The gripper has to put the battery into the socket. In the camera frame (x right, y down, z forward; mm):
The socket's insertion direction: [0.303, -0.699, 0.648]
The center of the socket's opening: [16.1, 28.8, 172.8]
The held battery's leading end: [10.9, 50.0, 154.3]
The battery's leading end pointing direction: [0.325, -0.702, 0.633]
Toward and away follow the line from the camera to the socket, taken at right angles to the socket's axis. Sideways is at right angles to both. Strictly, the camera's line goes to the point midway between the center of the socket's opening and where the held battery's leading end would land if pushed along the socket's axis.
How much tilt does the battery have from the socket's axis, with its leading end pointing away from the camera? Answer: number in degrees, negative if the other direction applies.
-0.8

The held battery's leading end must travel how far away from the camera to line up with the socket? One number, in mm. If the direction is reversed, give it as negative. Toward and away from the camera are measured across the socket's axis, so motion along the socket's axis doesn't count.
-0.5

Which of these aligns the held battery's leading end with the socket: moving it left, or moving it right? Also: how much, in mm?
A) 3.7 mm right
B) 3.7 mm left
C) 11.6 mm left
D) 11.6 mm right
B

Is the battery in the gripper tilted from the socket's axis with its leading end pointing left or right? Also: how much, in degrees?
Right, 1.3°
